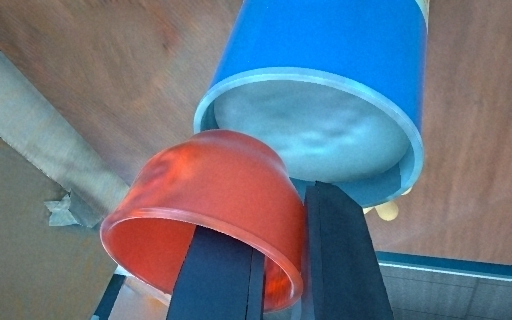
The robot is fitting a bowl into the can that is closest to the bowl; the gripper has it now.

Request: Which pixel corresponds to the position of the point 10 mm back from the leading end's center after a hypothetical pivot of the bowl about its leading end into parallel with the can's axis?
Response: x=225, y=194
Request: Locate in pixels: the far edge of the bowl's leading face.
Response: x=231, y=190
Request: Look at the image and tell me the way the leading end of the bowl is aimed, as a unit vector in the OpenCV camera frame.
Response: [0.24, -0.76, 0.60]
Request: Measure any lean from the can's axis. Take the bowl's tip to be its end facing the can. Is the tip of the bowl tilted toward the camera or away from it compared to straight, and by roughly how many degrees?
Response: Away from the camera, 5.6°
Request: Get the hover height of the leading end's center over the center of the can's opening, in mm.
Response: 9
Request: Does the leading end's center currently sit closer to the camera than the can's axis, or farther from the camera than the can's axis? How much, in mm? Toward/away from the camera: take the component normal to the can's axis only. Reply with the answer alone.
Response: 2 mm closer
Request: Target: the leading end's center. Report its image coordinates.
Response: x=236, y=162
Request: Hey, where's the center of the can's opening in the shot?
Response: x=302, y=155
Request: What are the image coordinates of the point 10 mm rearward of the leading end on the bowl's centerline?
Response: x=225, y=192
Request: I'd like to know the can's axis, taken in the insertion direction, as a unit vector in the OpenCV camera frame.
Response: [0.24, -0.82, 0.52]
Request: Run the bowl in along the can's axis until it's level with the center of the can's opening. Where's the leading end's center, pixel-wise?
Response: x=244, y=135
